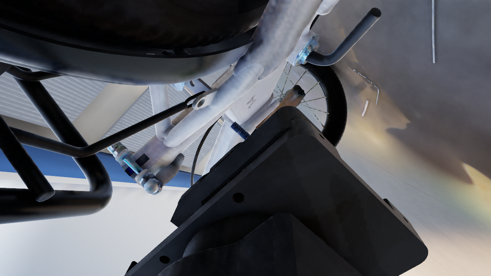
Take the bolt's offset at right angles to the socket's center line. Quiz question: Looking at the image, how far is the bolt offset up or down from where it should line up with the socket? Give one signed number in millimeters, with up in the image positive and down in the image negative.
+4.3 mm
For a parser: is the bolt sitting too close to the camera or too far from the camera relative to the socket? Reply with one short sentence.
It is too far from the camera.
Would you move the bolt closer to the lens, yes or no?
Yes
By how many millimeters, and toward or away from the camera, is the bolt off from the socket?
6.7 mm away from the camera.
